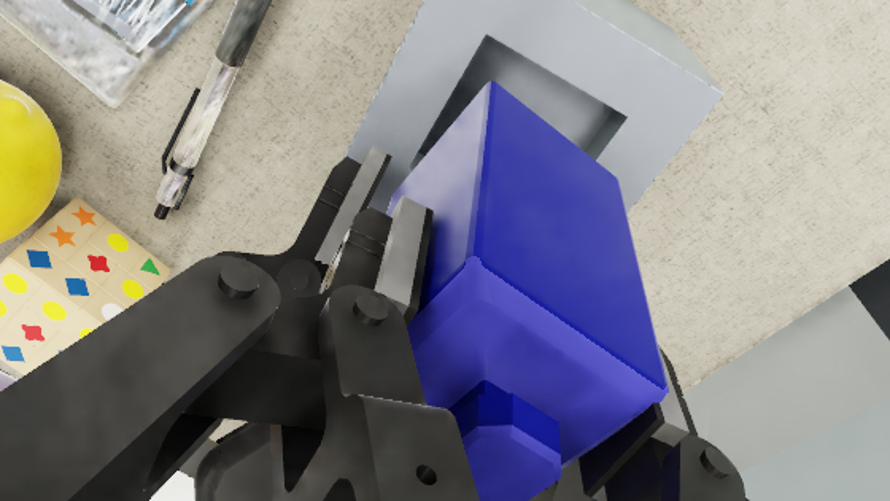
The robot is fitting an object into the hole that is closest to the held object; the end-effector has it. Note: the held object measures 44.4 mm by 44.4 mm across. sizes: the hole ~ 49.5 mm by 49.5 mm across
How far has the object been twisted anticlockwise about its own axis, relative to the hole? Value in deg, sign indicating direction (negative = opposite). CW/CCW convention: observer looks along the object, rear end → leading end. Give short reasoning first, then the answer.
Across its leading end, its midline runs from [437, 140] to [563, 233]
Matched to the hole, that would run from [430, 149] to [571, 224]
So it's rolled about 9° clockwise
Final answer: -9
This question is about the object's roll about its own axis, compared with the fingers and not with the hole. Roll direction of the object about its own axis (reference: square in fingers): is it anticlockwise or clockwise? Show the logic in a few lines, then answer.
Across its leading end, its midline runs from [437, 140] to [563, 233]
Square in the fingers, that would run from [429, 151] to [571, 223]
So it's rolled about 10° clockwise
Final answer: clockwise
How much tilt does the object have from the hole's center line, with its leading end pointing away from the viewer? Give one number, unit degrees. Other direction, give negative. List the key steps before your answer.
If it were straight, the object would be seen about 27° from end-on
It's seen about 29° from end-on
Its rear end leans 29 - 27 = 2° away from the viewer, so its leading end points toward the viewer
Final answer: -2
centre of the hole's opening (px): [514, 143]
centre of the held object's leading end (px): [502, 188]
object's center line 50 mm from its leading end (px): [496, 303]
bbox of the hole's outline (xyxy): [406, 32, 629, 238]
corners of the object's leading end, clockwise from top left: [491, 76], [621, 179], [512, 280], [389, 196]
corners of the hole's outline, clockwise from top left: [485, 32], [629, 116], [538, 238], [406, 169]
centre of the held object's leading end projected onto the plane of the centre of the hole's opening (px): [502, 143]
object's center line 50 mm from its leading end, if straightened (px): [501, 295]
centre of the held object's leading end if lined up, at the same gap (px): [515, 188]
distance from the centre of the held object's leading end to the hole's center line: 3.5 mm
